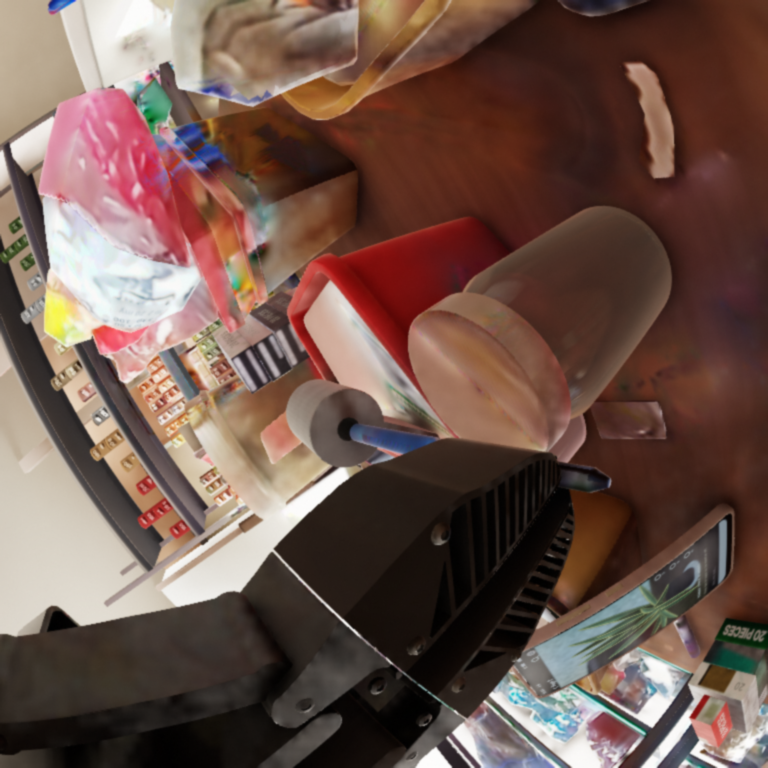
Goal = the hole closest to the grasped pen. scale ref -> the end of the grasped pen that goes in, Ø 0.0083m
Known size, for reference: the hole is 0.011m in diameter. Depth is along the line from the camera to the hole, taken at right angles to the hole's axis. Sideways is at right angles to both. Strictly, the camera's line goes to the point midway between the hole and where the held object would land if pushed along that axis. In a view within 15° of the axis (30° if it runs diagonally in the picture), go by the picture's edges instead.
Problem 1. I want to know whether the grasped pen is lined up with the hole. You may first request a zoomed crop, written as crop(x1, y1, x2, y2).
crop(310, 380, 410, 480)
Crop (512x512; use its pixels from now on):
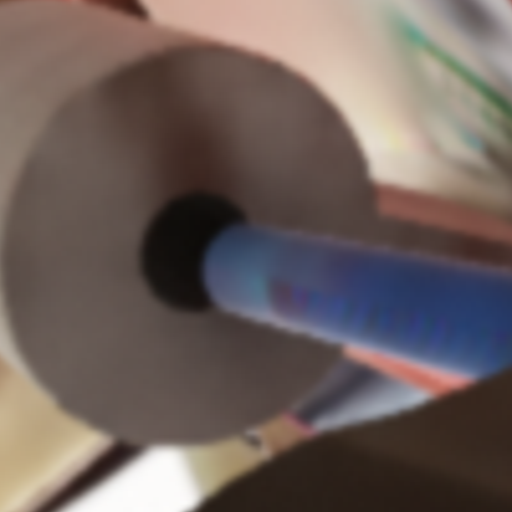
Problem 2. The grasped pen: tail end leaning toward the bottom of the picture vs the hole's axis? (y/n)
no
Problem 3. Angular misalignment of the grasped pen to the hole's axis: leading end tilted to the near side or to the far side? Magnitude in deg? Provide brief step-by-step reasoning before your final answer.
Leading end at [229, 264]
30 mm back along its center line: [429, 310]
If it were straight, that would be at [384, 350]
The difference has a component of 22.6 px to the far side
At about 11.29 px/mm, that's 22.6 / 11.29 = 2.0 mm
Its tail end leans asin(2.0 / 30) = 4° that way, so its leading end points to the near side
Answer: near side, 4°
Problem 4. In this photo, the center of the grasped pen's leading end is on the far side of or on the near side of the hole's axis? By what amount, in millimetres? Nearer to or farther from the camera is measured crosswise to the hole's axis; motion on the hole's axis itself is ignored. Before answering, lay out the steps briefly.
Leading end at [229, 264], hole at [197, 252]
Gap along the axis ≈ 0.9 mm
Pushed straight in, it lands at [225, 262]
Its miss has a component of 28.9 px to the far side
Scale that way ≈ 10.2 px/mm
Offset = 28.9 / 10.2 = 2.8 mm
Answer: far side, 2.8 mm
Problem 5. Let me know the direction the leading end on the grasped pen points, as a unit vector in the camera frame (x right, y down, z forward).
[-0.57, -0.01, 0.82]
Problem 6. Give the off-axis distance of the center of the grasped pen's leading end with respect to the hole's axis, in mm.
2.9 mm
